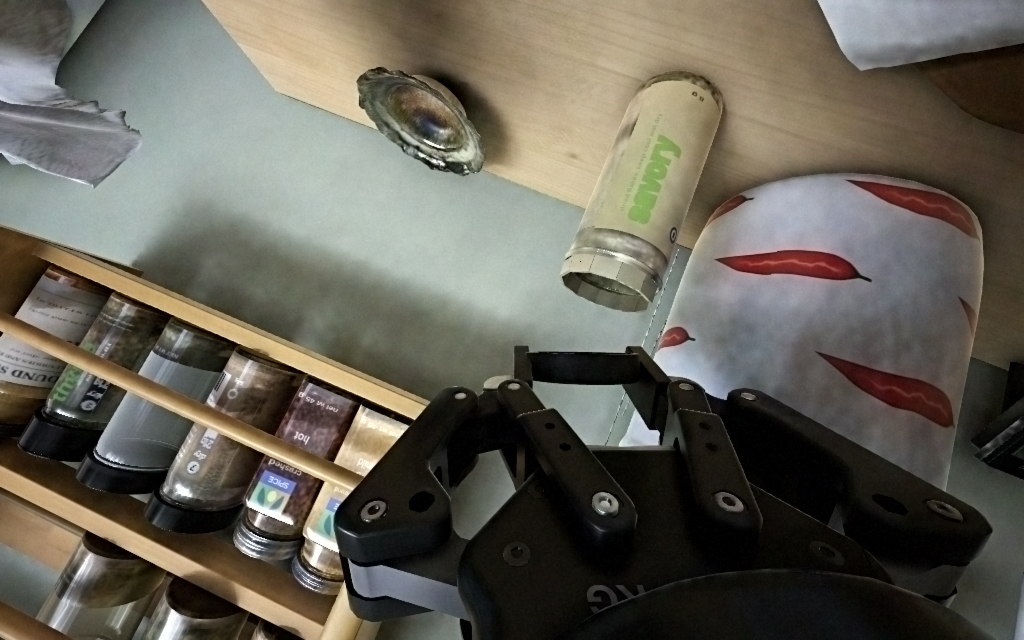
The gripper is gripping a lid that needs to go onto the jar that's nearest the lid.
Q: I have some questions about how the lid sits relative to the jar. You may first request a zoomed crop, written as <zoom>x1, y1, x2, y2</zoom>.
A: <zoom>460, 210, 700, 450</zoom>
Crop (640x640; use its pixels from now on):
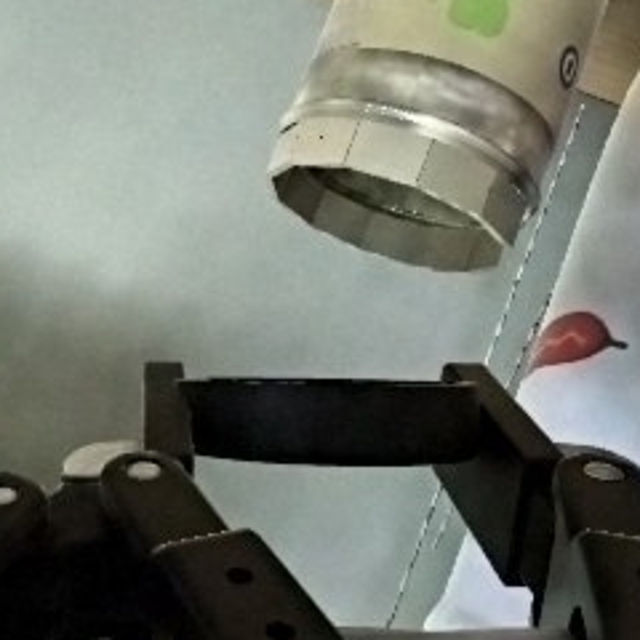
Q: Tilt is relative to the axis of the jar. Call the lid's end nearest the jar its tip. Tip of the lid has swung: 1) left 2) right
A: 1
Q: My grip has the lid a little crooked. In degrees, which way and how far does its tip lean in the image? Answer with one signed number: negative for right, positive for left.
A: 20.6°
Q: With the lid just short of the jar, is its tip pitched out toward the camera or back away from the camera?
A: Out toward the camera
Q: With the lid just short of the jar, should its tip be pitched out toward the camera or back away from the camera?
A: Back away from the camera
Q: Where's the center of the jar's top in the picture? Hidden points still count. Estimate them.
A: (383, 221)
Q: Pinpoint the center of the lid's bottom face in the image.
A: (321, 380)
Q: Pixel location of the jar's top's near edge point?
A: (399, 178)
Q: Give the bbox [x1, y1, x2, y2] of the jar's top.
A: [264, 161, 511, 274]
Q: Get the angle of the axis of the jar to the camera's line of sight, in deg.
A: 71.6°
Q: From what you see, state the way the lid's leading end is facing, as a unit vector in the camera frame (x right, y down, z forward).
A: [0.01, -1.00, 0.07]
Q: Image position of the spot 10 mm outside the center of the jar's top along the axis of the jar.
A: (363, 273)
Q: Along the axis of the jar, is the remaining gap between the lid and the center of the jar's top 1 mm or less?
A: No
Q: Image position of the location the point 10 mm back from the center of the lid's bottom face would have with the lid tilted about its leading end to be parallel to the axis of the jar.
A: (300, 435)
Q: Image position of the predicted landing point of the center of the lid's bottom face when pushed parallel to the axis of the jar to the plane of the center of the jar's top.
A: (382, 221)
